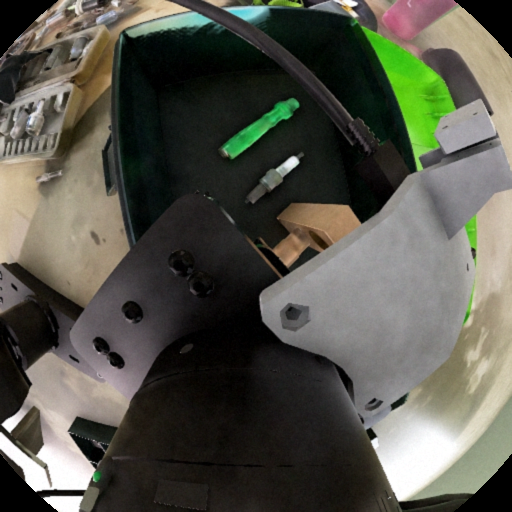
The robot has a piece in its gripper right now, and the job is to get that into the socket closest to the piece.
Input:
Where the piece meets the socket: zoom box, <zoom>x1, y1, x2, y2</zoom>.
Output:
<zoom>260, 180, 360, 280</zoom>
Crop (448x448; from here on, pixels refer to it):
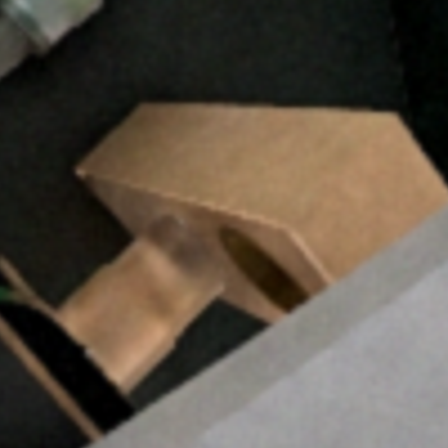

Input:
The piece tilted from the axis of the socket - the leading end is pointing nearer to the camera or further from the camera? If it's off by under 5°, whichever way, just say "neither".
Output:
neither

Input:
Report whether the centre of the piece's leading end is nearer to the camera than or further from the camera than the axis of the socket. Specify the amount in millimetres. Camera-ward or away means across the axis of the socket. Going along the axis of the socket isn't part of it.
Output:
Hard to tell from this view: probably between 1 mm further and 15 mm further. I'd look again from closer, or from another side.

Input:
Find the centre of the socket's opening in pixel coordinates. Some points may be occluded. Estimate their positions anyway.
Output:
[273, 282]

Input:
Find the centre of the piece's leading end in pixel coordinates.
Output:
[196, 246]

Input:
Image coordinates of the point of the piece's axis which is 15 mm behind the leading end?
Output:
[125, 317]

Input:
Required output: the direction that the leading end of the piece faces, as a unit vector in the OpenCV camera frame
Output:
[0.71, -0.70, -0.03]

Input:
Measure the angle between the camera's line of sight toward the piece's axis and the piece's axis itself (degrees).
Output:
79.0

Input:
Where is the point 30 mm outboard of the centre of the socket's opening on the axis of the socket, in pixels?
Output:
[126, 430]

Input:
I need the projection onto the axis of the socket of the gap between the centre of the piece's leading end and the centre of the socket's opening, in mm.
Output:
4

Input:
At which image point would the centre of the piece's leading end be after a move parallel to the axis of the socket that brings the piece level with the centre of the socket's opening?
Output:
[212, 230]
